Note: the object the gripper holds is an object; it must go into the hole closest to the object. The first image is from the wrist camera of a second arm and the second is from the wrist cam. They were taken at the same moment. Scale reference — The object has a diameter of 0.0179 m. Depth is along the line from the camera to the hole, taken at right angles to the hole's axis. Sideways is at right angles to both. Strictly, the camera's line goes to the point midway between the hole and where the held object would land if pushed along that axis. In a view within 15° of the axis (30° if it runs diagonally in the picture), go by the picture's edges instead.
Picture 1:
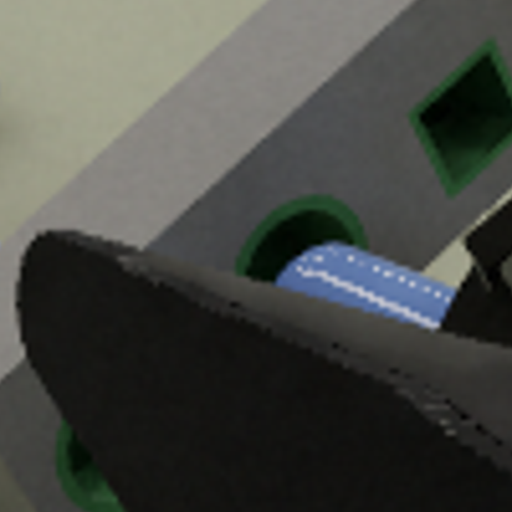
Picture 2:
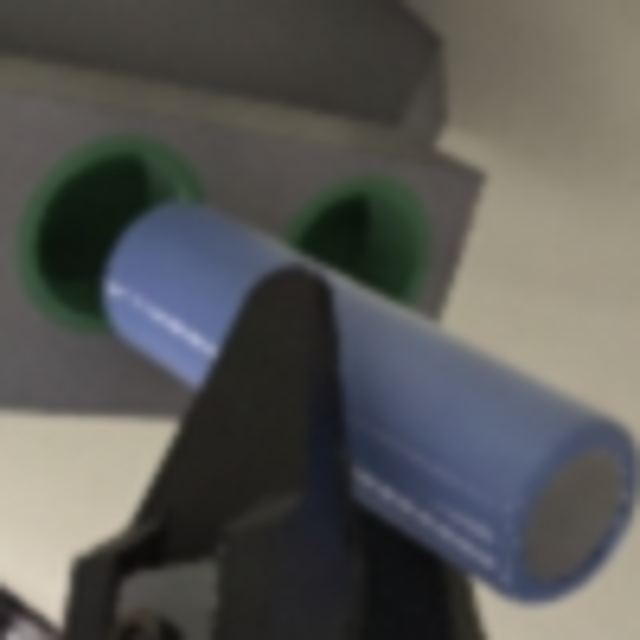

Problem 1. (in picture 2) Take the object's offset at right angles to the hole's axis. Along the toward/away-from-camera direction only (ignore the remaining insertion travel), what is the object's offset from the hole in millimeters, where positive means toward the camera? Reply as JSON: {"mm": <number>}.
{"mm": -4.4}
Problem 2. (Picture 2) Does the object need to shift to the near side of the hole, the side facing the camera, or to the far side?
near
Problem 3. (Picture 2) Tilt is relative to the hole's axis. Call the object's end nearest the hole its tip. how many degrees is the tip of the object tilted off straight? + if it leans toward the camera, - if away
+3.2°
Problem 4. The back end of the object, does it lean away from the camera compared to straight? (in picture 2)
Yes
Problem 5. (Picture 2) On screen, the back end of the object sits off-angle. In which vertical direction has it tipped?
Up
